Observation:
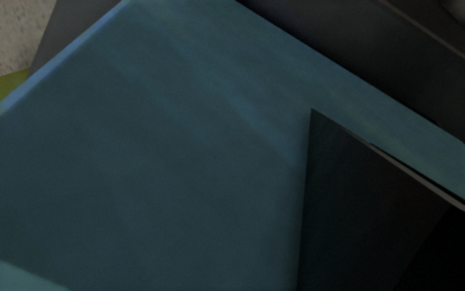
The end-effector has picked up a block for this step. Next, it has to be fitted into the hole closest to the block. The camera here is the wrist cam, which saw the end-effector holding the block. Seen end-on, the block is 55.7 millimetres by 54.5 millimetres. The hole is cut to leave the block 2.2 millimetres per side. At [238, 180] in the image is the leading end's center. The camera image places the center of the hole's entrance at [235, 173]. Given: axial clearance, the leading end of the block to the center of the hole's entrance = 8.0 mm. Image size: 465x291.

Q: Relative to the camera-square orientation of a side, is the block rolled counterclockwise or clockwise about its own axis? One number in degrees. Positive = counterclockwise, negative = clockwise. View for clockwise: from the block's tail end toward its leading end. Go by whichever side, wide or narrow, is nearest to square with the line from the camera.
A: -27
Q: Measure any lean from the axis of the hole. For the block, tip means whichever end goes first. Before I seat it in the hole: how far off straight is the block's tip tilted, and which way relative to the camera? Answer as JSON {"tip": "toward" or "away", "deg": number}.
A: {"tip": "away", "deg": 2}
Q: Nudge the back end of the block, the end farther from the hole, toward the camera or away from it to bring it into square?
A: Away from it
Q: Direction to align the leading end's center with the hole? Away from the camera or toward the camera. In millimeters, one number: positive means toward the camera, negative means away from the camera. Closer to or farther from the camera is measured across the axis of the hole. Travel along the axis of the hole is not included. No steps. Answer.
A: -4.2
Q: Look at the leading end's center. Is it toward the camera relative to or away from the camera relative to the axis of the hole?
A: toward
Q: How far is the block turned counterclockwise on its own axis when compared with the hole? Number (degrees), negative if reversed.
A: 1
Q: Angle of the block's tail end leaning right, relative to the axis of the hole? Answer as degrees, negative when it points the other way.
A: -6
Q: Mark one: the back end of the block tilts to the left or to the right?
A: left
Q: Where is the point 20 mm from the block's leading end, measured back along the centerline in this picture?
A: [232, 258]
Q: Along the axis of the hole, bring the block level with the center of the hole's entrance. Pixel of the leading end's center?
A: [236, 156]
